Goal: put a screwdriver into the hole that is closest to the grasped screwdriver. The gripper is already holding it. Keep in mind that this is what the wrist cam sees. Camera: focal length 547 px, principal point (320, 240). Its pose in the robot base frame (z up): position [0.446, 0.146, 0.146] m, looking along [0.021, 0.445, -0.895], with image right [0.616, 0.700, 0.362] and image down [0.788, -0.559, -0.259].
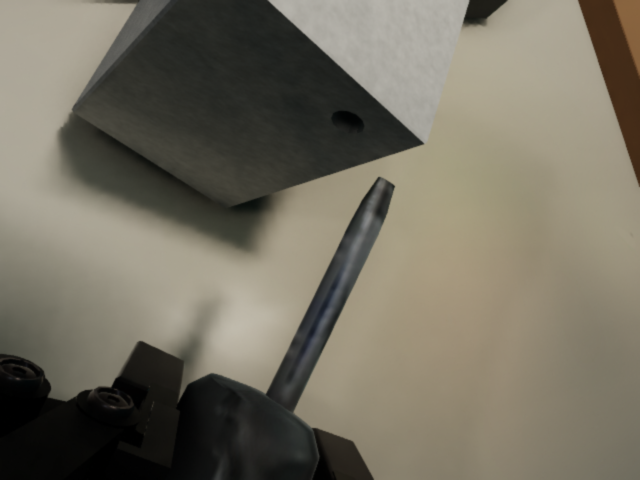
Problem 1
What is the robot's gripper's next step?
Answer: Tilt the screwdriver's back end 7° right and 12° towards the camera, pivoting on its leading end. Shift the screwdriver 10 mm left and 4 mm away from the camera. Then push it straight in.
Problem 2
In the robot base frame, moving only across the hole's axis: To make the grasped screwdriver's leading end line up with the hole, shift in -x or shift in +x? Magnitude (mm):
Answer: -x, 7 mm
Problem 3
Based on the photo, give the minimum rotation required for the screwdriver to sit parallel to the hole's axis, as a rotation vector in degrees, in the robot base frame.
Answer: [-12, -7, 4]
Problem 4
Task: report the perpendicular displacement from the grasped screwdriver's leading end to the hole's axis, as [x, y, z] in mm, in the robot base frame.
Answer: [-7.4, -4.1, -6.3]
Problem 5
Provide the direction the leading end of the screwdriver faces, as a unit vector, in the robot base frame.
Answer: [-0.41, 0.88, 0.24]
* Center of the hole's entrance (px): (347, 122)
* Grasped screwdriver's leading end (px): (386, 181)
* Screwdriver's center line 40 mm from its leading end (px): (277, 403)
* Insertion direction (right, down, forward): [0.31, -0.87, 0.38]
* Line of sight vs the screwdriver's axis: 72°
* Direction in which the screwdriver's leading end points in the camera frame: [0.45, -0.88, 0.17]
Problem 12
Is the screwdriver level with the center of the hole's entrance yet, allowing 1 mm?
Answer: No
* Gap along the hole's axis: 11 mm
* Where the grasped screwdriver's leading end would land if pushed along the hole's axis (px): (403, 128)
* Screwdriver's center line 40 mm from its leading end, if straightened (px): (310, 419)
